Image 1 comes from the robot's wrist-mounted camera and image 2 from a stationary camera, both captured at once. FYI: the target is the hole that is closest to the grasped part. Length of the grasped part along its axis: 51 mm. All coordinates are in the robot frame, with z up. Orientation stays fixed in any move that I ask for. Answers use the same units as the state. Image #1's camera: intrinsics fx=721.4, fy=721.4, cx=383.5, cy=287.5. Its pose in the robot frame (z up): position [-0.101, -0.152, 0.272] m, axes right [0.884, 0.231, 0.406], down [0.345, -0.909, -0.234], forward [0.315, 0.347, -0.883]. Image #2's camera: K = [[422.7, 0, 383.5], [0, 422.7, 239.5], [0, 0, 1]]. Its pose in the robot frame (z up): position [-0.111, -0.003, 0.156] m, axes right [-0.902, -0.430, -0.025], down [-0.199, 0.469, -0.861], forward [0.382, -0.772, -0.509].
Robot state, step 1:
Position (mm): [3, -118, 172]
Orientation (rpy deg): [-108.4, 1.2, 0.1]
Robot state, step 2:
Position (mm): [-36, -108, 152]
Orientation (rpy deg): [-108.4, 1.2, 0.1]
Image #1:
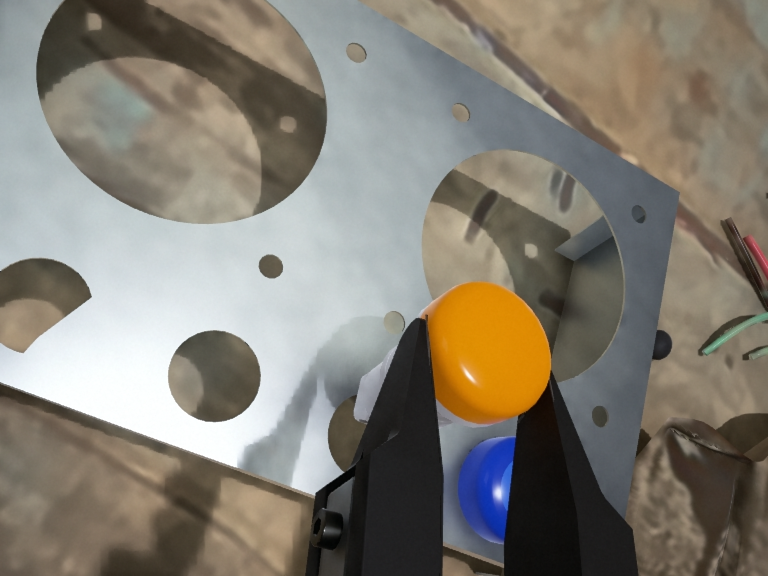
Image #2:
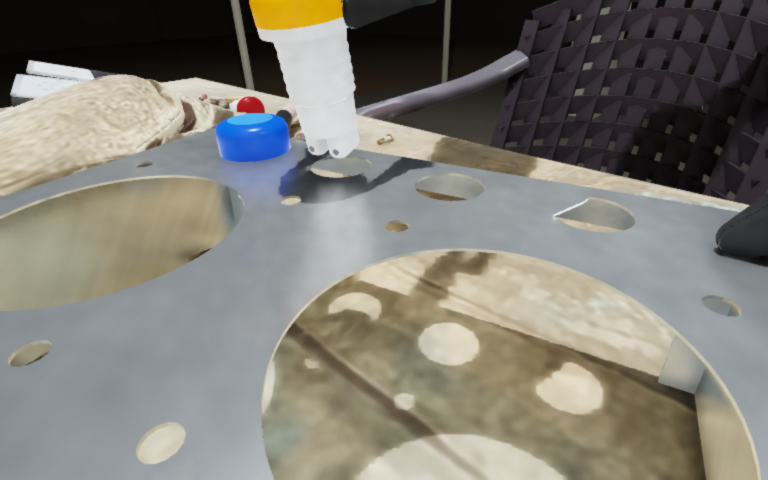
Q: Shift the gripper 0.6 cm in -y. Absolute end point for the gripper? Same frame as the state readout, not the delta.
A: [-36, -114, 152]
